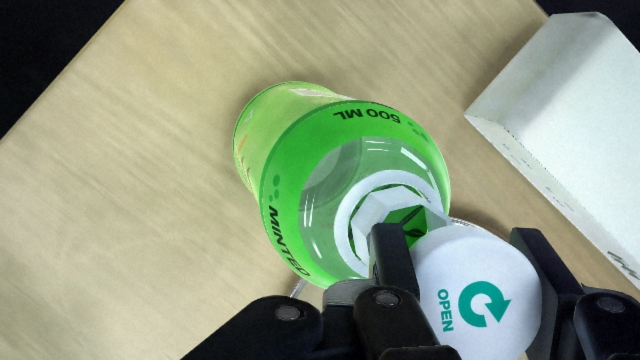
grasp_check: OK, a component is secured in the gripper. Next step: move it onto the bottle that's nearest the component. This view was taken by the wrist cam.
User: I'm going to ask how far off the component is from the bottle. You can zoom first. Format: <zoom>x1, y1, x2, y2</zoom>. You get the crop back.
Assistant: <zoom>310, 100, 570, 360</zoom>
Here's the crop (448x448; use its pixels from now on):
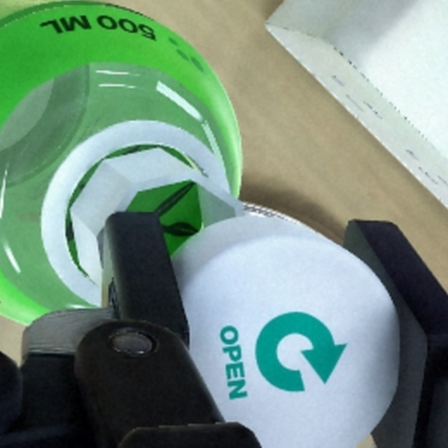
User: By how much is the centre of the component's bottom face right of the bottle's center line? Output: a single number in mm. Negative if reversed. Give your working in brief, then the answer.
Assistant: Leading end at (253, 320), bottle at (175, 250)
Gap along the axis ≈ 13.6 mm
Pushed straight on, it lands at (219, 290)
Its miss has a component of 44.9 px right
Scale that way ≈ 6.36 px/mm
Offset = 44.9 / 6.36 = 7.1 mm
So: 7.1
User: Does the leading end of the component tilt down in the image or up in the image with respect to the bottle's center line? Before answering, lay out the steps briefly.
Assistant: Leading end at (253, 320)
20 mm back along its center line: (285, 351)
If it were straight, that would be at (316, 374)
The difference has a component of 23.7 px up in the image
At about 7.71 px/mm, that's 23.7 / 7.71 = 3.1 mm
Its back end leans asin(3.1 / 20) = 9° that way, so its leading end points down in the image
So: down
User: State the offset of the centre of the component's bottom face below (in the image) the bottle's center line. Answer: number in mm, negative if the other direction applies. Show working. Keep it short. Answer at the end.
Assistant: Leading end at (253, 320), bottle at (175, 250)
Gap along the axis ≈ 13.6 mm
Pushed straight on, it lands at (219, 290)
Its miss has a component of 43.0 px down in the image
Scale that way ≈ 6.41 px/mm
Offset = 43.0 / 6.41 = 6.7 mm
So: 6.7
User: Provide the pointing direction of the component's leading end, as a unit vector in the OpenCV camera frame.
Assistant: [0.01, -0.03, 1.00]
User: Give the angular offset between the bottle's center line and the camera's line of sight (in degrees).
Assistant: 25°
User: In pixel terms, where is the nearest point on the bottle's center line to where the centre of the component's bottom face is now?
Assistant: (207, 277)
